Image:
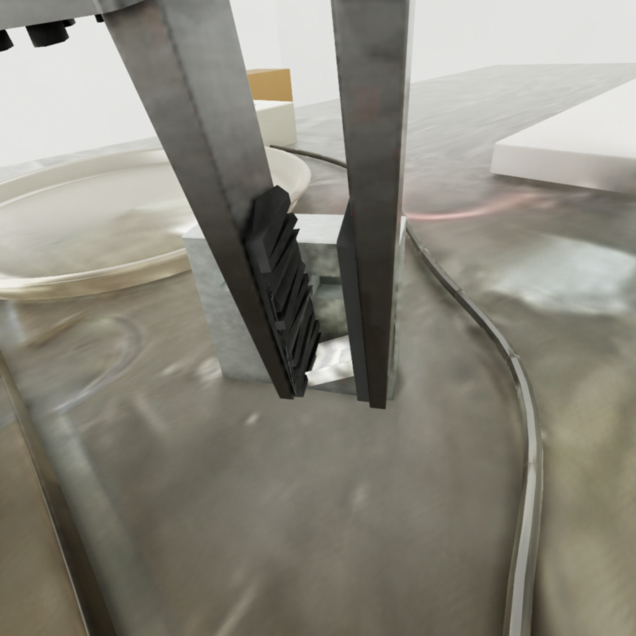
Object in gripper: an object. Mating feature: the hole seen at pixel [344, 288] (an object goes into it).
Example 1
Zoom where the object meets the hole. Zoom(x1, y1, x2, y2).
zoom(260, 240, 420, 400)
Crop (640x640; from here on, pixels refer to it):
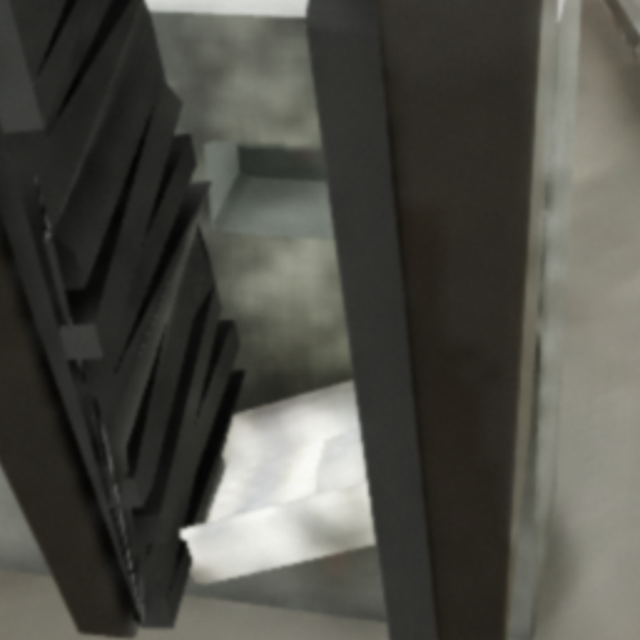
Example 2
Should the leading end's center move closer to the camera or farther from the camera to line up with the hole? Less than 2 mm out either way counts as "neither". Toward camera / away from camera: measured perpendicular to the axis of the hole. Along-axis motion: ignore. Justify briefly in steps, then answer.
Leading end at (326, 410), hole at (337, 195)
Gap along the axis ≈ 9.2 mm
Pushed straight in, it lands at (353, 332)
Its miss has a component of 123.0 px farther from the camera
Scale that way ≈ 11.43 px/mm
Offset = 123.0 / 11.43 = 10.8 mm
=> Closer
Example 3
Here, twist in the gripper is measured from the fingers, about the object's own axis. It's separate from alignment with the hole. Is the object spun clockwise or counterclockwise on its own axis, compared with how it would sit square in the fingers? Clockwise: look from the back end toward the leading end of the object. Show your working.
Across its leading end, its midline runs from (228, 437) to (431, 381)
Square in the fingers, that would run from (214, 403) to (442, 418)
So it's rolled about 23° counterclockwise
=> Counterclockwise
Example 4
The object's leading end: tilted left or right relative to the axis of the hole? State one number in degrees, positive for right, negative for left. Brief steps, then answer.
Leading end at (326, 410)
10 mm back along its center line: (297, 509)
If it were straight, that would be at (293, 508)
The difference has a component of 5.0 px right
At about 15.8 px/mm, that's 5.0 / 15.8 = 0.3 mm
Its back end leans asin(0.3 / 10) = 2° that way, so its leading end points left
=> -2
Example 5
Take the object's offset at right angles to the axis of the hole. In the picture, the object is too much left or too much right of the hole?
Too much right
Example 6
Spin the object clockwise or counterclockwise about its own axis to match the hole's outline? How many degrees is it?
25 degrees clockwise
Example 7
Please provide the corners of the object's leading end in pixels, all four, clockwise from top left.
(212, 414), (416, 355), (445, 406), (243, 461)
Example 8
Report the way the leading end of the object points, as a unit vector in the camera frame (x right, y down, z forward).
[0.23, -0.58, 0.78]
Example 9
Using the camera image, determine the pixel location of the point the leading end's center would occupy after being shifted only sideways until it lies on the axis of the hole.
(308, 269)
